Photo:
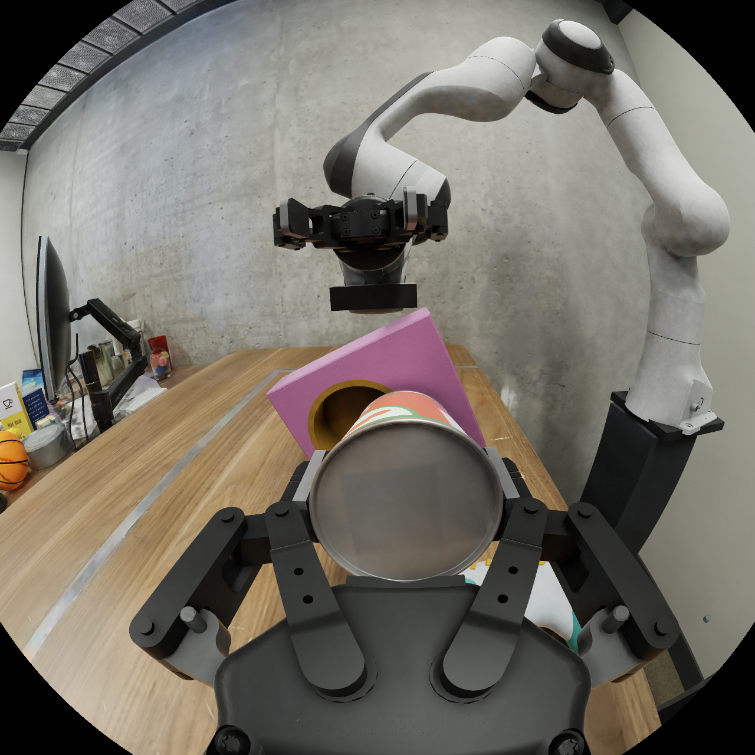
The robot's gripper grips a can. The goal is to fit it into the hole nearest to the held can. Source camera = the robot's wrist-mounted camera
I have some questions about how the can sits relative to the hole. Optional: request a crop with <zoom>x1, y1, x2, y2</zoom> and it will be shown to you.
<zoom>200, 280, 600, 680</zoom>
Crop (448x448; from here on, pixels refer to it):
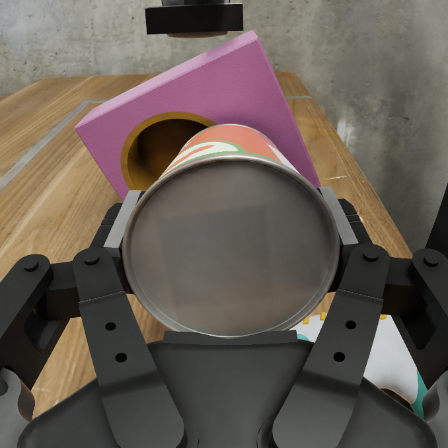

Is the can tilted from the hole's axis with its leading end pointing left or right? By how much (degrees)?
2° right

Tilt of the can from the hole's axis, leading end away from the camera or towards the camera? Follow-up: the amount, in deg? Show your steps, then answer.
Leading end at (229, 180)
50 mm back along its center line: (230, 208)
If it were straight, that would be at (230, 237)
The difference has a component of 25.9 px towards the camera
At about 1.75 px/mm, that's 25.9 / 1.75 = 14.8 mm
Its back end leans asin(14.8 / 50) = 17° that way, so its leading end points away from the camera
=> 17° away

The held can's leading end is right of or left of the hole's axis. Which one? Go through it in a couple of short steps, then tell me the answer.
Leading end at (229, 180), hole at (180, 169)
Gap along the axis ≈ 14.4 mm
Pushed straight in, it lands at (229, 168)
Its miss has a component of 48.9 px right
Scale that way ≈ 1.64 px/mm
Offset = 48.9 / 1.64 = 29.8 mm
=> Right

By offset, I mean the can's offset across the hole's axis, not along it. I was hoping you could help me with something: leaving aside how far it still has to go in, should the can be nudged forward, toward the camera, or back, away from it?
back

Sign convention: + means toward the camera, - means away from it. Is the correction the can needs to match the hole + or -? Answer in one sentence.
The correction is -.

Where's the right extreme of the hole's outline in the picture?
(234, 174)

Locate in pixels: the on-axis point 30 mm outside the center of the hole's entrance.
(173, 196)

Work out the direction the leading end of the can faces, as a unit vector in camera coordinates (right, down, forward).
[0.08, -0.04, 1.00]

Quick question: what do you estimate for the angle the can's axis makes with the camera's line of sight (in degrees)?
14

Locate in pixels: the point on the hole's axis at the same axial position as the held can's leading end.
(177, 181)
